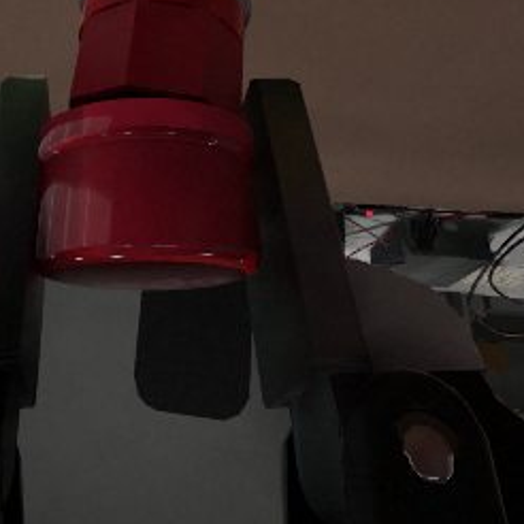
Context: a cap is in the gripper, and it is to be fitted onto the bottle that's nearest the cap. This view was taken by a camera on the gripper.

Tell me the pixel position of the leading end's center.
(144, 142)
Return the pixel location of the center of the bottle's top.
(150, 125)
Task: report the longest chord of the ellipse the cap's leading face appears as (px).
216 px
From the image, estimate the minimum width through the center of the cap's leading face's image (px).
77 px
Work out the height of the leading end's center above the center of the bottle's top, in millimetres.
2.0 mm
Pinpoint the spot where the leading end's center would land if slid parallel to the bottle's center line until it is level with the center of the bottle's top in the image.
(146, 129)
